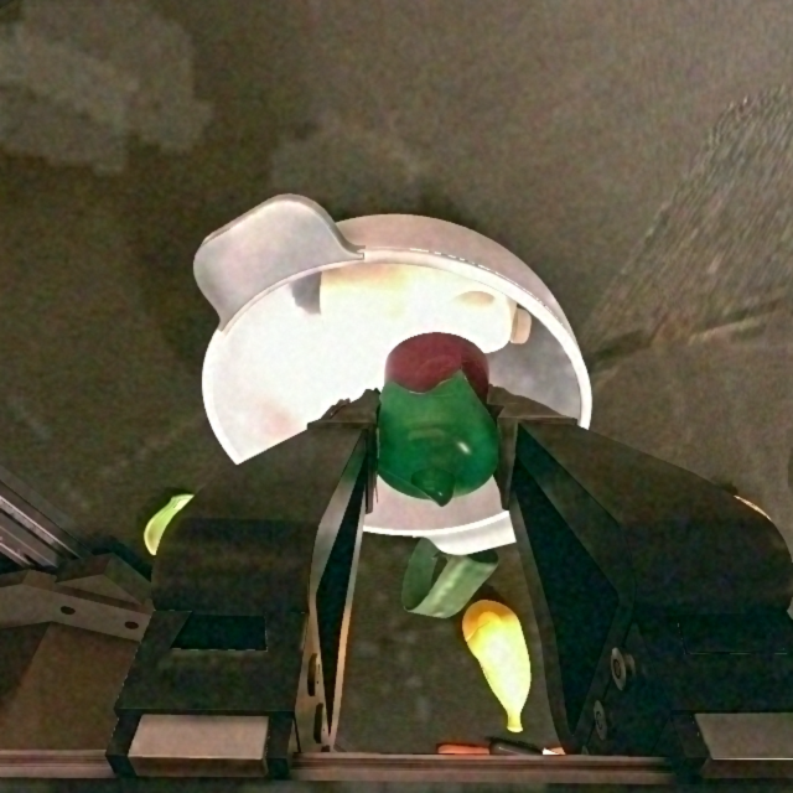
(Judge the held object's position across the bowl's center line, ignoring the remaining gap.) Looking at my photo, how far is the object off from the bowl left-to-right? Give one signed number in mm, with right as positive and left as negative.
+11 mm

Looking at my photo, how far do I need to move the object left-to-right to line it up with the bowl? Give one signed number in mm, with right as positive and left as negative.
-11 mm

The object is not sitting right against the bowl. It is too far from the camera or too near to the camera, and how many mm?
Too near to the camera, by 34 mm.

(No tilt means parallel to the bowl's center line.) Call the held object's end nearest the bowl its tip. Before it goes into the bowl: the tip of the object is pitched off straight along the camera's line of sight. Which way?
Toward the lens
